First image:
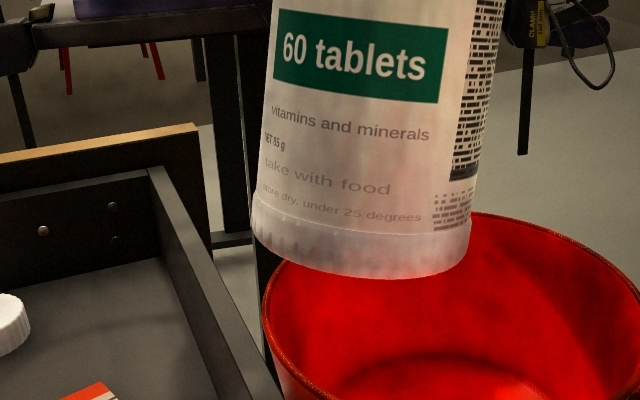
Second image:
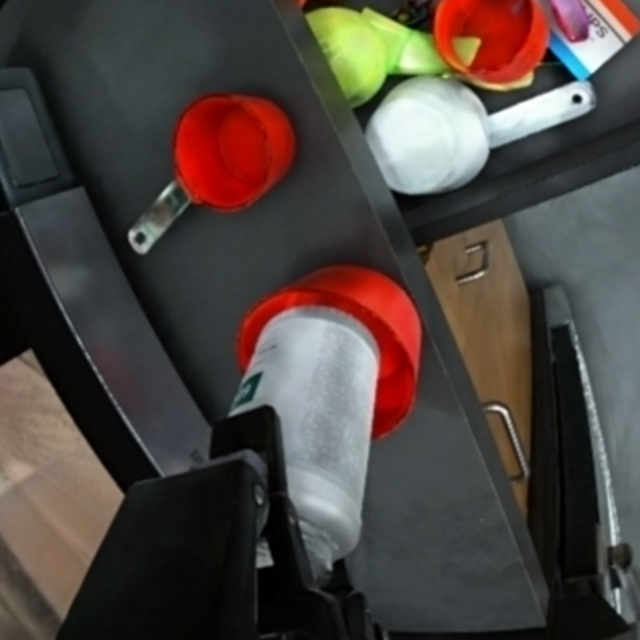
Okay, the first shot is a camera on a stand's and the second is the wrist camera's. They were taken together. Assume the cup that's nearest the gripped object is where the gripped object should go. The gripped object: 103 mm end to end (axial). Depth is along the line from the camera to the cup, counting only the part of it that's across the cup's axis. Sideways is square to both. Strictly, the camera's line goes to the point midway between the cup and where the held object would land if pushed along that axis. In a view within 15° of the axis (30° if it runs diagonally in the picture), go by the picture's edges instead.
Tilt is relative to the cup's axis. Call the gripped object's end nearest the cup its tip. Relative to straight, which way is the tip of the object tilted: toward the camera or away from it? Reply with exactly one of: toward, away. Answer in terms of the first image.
toward
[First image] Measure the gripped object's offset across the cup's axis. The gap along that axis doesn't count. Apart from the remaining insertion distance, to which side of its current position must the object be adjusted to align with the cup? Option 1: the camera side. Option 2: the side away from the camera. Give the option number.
1
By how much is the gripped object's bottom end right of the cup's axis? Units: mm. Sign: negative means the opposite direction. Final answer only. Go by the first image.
-22.9
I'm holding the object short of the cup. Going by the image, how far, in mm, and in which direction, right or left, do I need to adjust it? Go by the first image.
22.9 mm, right
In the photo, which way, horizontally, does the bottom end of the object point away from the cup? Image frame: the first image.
Left
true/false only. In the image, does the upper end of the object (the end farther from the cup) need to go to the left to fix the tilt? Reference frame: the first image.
true
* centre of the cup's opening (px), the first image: (451, 300)
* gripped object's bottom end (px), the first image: (357, 244)
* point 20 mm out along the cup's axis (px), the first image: (453, 228)
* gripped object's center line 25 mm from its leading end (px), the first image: (369, 145)
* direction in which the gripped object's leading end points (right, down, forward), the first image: [-0.11, 0.96, 0.26]
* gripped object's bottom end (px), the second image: (319, 350)
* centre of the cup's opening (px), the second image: (320, 374)
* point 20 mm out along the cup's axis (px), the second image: (303, 397)
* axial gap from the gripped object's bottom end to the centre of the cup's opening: 12.5 mm
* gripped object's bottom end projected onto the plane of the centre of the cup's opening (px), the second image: (329, 336)
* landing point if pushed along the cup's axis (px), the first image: (358, 287)
